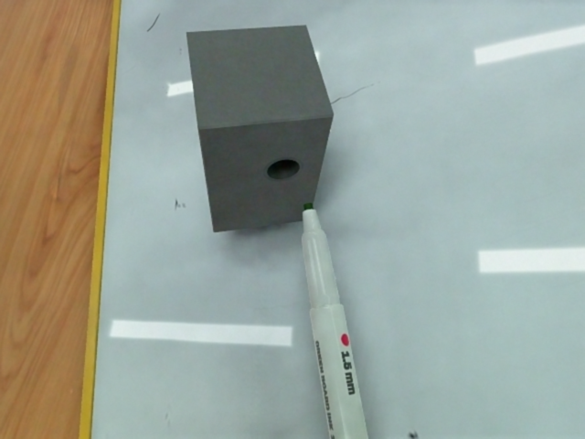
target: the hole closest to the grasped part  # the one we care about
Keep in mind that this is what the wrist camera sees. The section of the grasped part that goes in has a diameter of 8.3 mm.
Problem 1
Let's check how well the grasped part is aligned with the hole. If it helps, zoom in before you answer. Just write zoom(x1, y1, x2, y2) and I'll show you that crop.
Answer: zoom(220, 120, 400, 300)
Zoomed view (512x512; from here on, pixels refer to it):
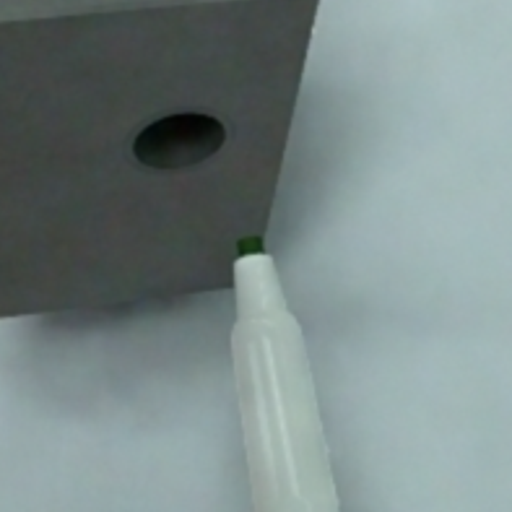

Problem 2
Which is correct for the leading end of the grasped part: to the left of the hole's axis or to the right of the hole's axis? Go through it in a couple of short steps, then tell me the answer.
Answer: Leading end at (249, 241), hole at (179, 141)
Gap along the axis ≈ 13.5 mm
Pushed straight in, it lands at (225, 142)
Its miss has a component of 44.4 px to the right
Scale that way ≈ 8.73 px/mm
Offset = 44.4 / 8.73 = 5.1 mm
So: Right

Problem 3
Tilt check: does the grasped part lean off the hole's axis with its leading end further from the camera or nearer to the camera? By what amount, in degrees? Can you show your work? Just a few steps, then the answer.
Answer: Leading end at (249, 241)
20 mm back along its center line: (279, 415)
If it were straight, that would be at (289, 405)
The difference has a component of 9.2 px further from the camera
At about 3.6 px/mm, that's 9.2 / 3.6 = 2.6 mm
Its tail end leans asin(2.6 / 20) = 7° that way, so its leading end points nearer to the camera
So: 7 degrees nearer

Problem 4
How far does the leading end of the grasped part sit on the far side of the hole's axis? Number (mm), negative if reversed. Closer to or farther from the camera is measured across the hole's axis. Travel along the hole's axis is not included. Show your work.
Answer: Leading end at (249, 241), hole at (179, 141)
Gap along the axis ≈ 13.5 mm
Pushed straight in, it lands at (225, 142)
Its miss has a component of 11.0 px further from the camera
Scale that way ≈ 4.93 px/mm
Offset = 11.0 / 4.93 = 2.2 mm
So: 2.2

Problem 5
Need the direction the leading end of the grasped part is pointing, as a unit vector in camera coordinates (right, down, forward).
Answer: [-0.15, -0.92, 0.35]

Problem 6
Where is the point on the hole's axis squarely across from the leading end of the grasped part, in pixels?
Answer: (201, 242)
